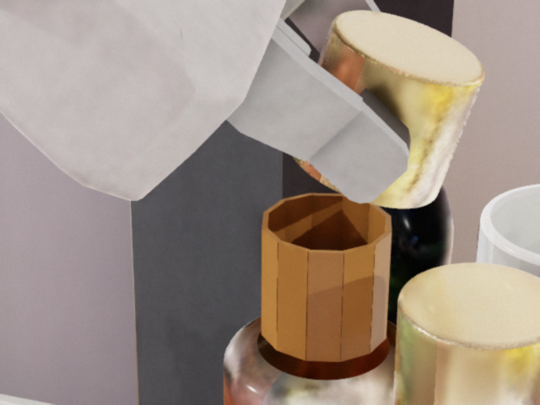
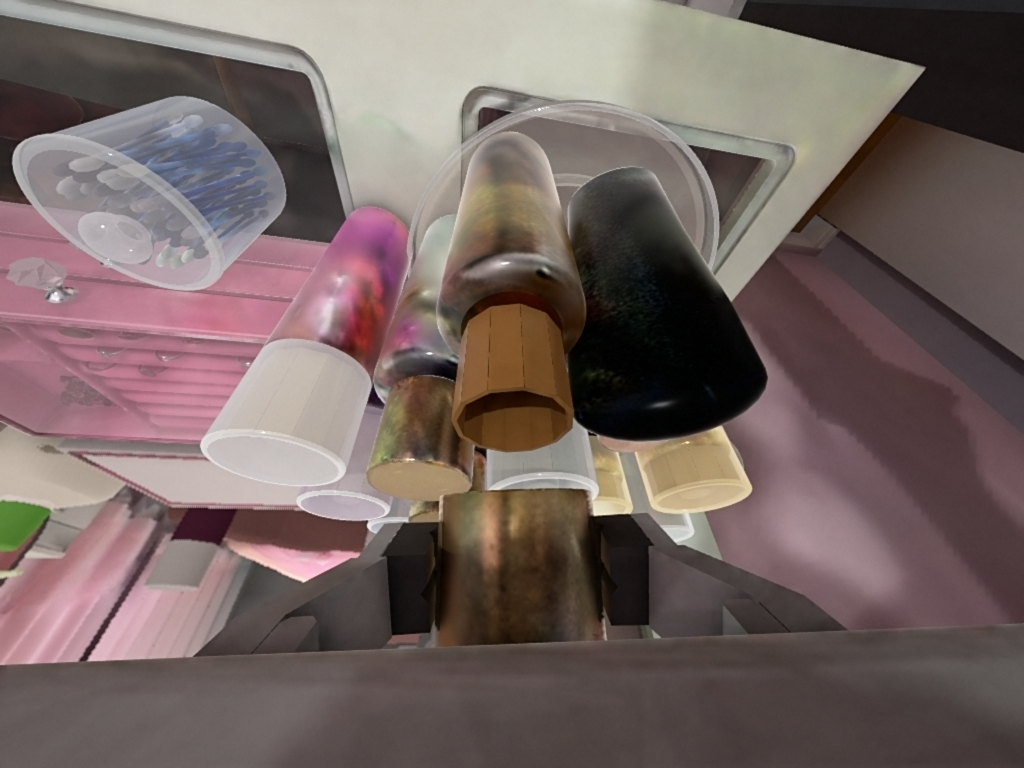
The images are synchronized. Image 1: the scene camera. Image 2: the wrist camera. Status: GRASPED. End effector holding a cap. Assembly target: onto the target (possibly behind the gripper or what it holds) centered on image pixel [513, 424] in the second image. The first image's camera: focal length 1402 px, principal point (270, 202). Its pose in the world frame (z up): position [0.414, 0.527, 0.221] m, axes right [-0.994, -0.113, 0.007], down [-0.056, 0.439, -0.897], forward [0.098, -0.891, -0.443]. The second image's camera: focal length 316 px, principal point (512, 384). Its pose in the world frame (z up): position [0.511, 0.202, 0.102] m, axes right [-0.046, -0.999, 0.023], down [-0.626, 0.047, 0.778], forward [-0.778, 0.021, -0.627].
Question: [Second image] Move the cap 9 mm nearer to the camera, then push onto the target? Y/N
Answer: No. Swing the cap's back end 16.8 degrees nearer to the camera, pivoting on its leading end. Then make that move, and slide it straight on.
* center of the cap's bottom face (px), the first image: (363, 166)
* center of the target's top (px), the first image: (326, 221)
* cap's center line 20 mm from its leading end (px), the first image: (389, 97)
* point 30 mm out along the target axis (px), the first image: (330, 114)
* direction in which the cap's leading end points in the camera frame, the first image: [-0.29, 0.84, 0.45]
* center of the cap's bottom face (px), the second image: (515, 493)
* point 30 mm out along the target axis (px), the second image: (517, 541)
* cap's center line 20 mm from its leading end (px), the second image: (518, 579)
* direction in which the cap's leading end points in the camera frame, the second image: [-0.03, -0.93, 0.38]
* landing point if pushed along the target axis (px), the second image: (514, 440)
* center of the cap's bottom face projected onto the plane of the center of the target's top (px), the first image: (361, 223)
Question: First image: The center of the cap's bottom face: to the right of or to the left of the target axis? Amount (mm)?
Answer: 9 mm right
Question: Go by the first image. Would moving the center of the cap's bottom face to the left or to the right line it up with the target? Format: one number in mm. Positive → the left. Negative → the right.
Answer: 9
